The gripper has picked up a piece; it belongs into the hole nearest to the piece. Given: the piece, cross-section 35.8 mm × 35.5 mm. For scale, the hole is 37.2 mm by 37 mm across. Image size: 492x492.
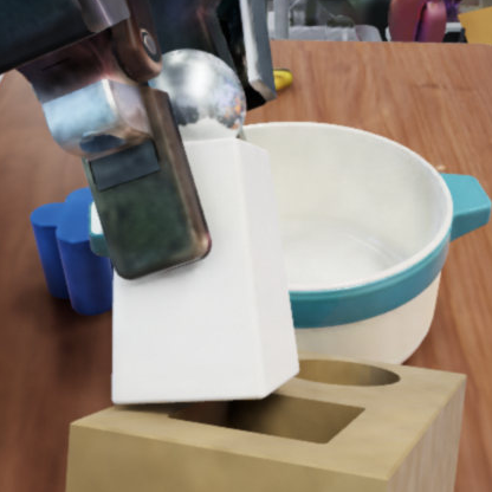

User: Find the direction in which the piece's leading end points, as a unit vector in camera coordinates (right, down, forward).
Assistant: [0.07, 1.00, 0.06]
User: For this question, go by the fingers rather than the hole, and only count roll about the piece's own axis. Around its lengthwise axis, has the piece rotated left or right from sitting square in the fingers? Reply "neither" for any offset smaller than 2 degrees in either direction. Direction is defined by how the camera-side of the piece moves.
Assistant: right
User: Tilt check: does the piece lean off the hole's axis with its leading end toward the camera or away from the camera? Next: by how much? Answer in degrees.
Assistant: 4 degrees toward
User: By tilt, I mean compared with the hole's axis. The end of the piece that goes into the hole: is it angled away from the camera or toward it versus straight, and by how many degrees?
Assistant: Toward the camera, 4°
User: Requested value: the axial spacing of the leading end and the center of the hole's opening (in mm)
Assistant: 3.5
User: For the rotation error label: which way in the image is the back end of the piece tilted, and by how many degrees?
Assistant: Left, 9°
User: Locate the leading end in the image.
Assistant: x=212, y=388
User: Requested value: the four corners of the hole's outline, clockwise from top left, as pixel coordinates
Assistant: x=164, y=417, x=230, y=386, x=367, y=408, x=325, y=444
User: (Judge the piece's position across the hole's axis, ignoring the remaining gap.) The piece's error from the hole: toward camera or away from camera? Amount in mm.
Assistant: Away from camera, 5.2 mm.
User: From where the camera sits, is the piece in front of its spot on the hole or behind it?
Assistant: behind
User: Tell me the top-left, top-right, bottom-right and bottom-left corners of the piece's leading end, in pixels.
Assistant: x=109, y=405, x=169, y=379, x=301, y=373, x=265, y=399
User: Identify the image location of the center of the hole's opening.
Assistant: x=272, y=412
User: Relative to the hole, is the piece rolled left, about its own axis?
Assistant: no
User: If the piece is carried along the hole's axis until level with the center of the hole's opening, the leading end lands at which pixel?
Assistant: x=211, y=402
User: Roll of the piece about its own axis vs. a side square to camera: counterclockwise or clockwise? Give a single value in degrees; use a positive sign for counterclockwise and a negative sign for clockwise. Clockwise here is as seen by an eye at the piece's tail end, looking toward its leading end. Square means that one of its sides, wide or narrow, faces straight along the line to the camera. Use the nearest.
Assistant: -19
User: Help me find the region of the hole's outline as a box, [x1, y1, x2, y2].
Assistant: [164, 386, 367, 444]
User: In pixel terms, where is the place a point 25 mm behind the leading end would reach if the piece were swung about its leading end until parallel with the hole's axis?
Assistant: x=221, y=285
